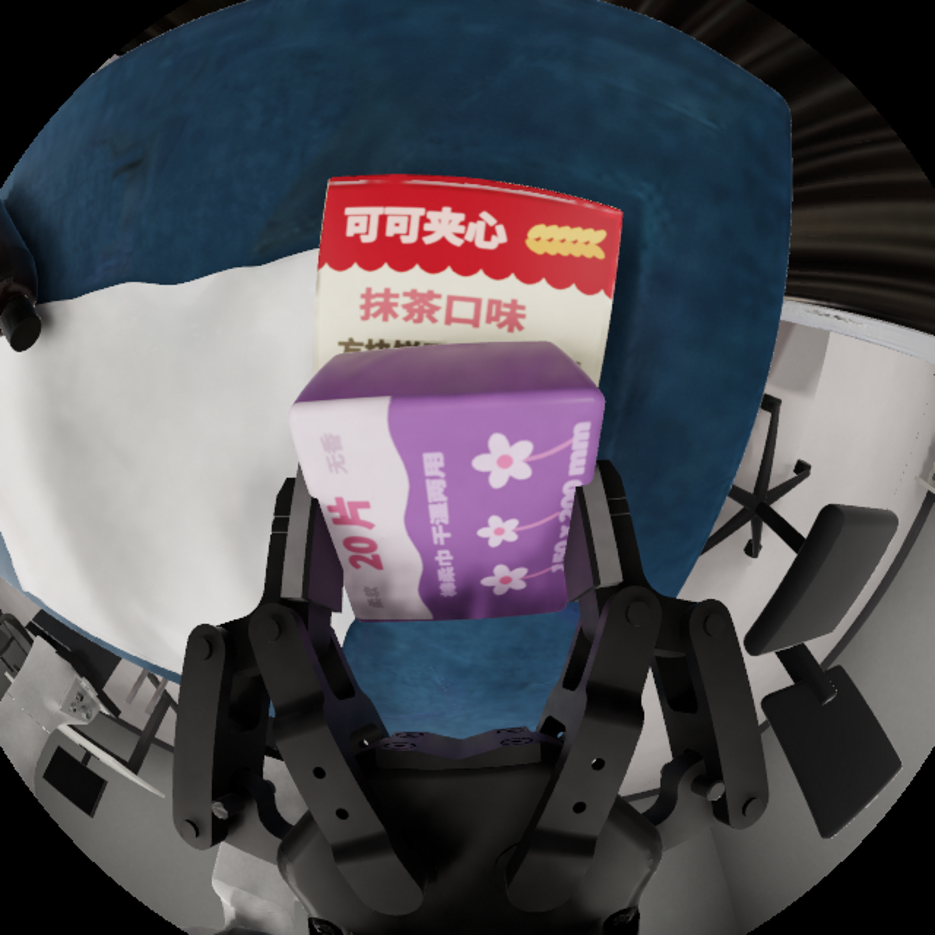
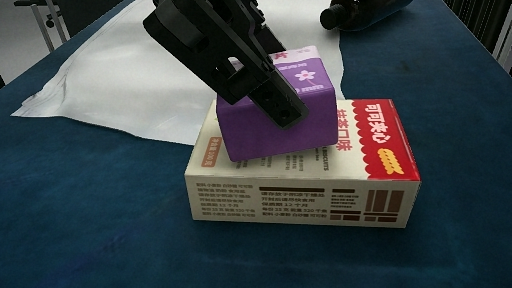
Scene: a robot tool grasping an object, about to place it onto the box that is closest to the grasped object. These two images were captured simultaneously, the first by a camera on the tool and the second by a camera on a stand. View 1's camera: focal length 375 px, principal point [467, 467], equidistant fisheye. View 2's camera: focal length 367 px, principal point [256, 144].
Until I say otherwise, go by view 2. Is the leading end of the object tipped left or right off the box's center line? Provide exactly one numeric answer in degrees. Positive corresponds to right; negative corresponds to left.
+7
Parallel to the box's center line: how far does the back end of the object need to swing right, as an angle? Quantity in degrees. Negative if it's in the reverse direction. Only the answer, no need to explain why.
+7
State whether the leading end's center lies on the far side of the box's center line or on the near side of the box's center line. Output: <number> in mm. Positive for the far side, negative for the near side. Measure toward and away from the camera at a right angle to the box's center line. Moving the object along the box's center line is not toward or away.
+1
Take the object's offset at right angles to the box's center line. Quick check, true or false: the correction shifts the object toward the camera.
True
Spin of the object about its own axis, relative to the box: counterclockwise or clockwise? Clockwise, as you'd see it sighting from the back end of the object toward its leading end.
Counterclockwise
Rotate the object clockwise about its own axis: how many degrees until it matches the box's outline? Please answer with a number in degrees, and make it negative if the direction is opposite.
+9
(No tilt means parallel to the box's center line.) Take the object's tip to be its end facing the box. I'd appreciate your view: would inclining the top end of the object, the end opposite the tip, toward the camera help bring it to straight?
No
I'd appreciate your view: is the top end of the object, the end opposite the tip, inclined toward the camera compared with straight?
Yes
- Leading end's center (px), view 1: [447, 453]
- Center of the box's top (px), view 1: [453, 403]
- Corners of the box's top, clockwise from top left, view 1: [325, 176], [629, 211], [549, 582], [324, 562]
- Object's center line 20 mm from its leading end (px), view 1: [446, 488]
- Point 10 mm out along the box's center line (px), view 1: [452, 412]
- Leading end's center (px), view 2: [277, 125]
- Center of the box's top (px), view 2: [298, 132]
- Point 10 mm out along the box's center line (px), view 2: [298, 121]
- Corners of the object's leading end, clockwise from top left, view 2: [228, 109], [319, 92], [339, 145], [226, 165]
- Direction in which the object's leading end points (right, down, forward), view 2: [0.19, 0.77, 0.61]
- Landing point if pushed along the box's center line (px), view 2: [277, 132]
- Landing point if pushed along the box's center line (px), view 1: [447, 446]
